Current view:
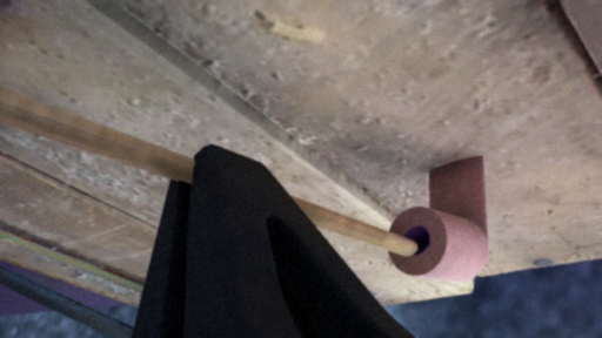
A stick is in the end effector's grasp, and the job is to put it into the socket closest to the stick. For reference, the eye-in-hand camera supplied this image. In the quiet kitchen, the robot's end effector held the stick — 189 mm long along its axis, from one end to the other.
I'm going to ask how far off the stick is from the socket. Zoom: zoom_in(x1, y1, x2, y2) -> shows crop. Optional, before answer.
zoom_in(320, 170, 440, 290)
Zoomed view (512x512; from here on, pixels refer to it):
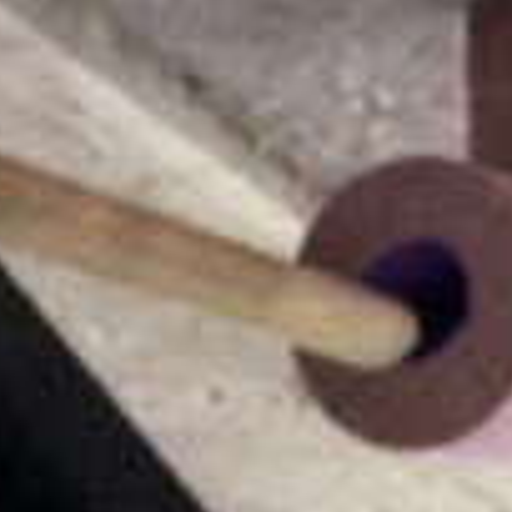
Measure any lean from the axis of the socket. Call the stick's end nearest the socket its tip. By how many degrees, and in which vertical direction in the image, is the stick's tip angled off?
4° down
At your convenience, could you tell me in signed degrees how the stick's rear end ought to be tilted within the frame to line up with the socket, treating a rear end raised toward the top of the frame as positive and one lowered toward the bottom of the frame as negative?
-4°
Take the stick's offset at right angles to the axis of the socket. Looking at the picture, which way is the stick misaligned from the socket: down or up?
Down
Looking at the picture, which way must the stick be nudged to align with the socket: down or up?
Up
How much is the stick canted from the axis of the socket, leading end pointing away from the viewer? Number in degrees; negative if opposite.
1
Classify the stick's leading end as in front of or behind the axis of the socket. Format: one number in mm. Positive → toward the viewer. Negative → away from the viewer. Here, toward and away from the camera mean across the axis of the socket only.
-0.5
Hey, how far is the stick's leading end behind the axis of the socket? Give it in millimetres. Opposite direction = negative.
0.5
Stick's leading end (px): (385, 335)
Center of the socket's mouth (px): (410, 302)
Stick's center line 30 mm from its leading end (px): (63, 222)
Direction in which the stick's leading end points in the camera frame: [0.62, 0.26, 0.74]
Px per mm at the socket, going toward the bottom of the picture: 18.2
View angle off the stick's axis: 32°
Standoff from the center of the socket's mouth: 1.0 mm
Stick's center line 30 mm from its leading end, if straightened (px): (47, 267)
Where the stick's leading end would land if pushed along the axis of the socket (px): (395, 337)
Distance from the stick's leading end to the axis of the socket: 2.1 mm
